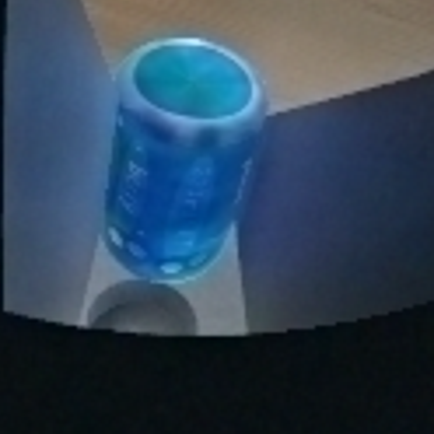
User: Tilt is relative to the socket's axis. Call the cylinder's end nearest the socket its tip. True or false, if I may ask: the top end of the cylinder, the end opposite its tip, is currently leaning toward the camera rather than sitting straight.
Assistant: False
